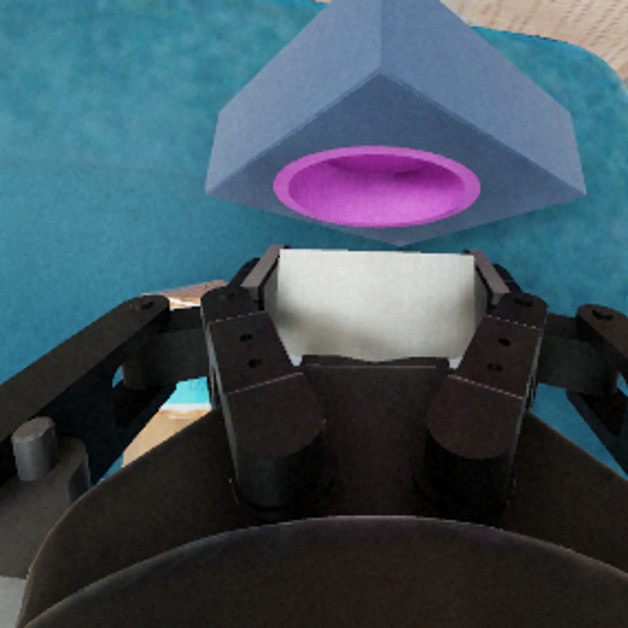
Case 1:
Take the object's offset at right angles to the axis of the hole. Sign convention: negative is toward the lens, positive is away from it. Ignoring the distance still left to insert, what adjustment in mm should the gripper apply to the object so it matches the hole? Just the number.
4.1
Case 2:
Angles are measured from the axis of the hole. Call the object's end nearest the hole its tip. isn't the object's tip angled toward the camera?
yes
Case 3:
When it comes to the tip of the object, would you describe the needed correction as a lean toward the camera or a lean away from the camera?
Away
